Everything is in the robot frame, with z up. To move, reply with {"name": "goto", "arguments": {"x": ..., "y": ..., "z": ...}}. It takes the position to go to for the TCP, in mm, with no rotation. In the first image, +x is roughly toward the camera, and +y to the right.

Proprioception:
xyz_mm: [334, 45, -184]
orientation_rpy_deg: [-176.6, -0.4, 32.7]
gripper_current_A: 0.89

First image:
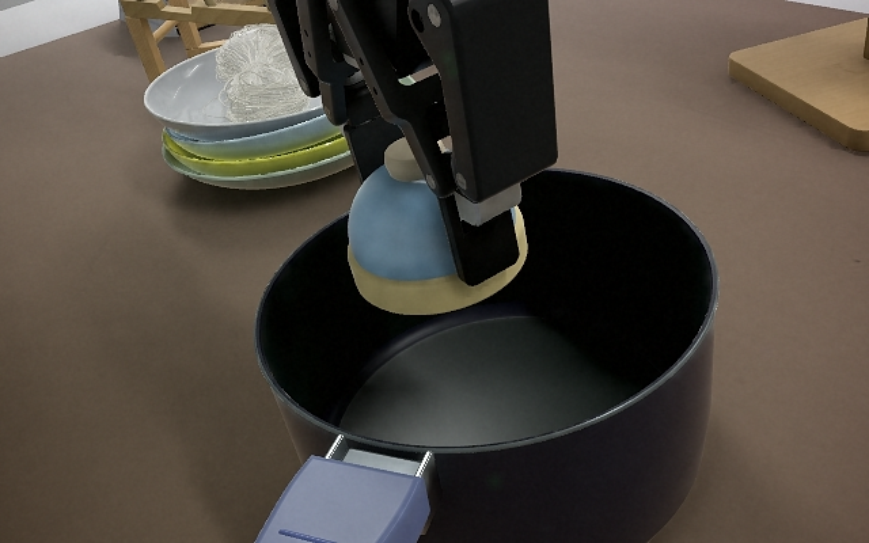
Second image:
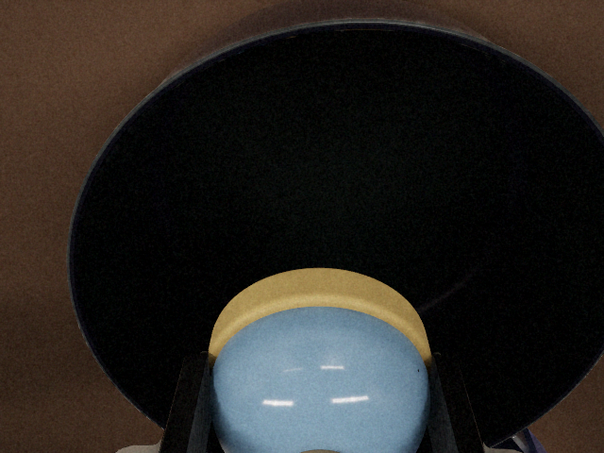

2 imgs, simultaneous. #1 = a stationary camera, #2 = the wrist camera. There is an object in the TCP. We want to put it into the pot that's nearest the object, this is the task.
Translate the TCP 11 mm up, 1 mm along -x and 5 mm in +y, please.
{"name": "goto", "arguments": {"x": 333, "y": 50, "z": -173}}
